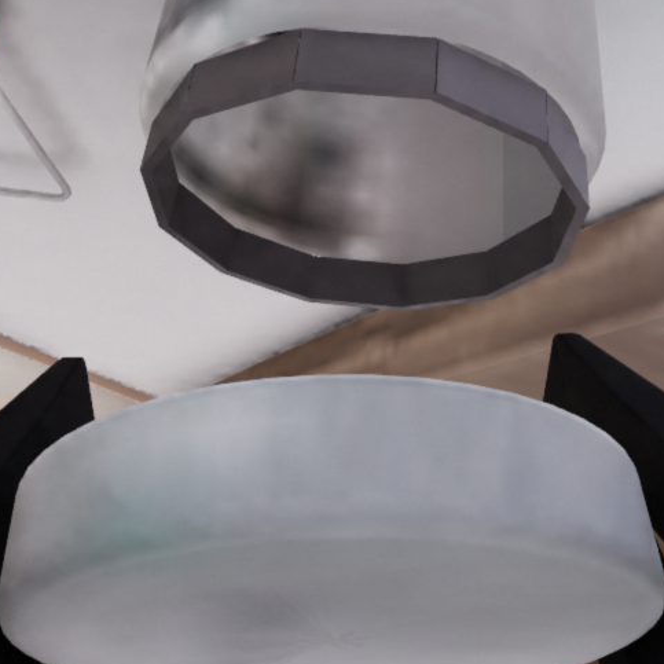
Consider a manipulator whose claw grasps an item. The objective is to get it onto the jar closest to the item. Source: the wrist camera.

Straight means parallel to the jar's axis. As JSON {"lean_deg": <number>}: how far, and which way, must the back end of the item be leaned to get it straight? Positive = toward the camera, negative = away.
{"lean_deg": -8}
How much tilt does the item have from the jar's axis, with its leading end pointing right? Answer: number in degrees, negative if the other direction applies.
-8
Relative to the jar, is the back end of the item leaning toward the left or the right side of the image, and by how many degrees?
Toward the right side, 8 degrees
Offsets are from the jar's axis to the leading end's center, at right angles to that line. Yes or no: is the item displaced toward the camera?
Yes
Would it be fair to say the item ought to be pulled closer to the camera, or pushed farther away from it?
pushed
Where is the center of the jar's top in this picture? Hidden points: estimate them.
[357, 218]
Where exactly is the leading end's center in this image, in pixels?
[326, 520]
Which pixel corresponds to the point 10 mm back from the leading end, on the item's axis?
[330, 630]
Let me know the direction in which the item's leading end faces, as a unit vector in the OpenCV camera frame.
[-0.02, -0.74, 0.68]
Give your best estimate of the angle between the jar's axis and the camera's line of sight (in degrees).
60°
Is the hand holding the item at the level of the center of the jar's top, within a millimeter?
No
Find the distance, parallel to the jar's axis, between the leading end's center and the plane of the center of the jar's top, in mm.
35.5 mm
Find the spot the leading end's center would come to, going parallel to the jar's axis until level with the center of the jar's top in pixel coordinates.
[356, 215]
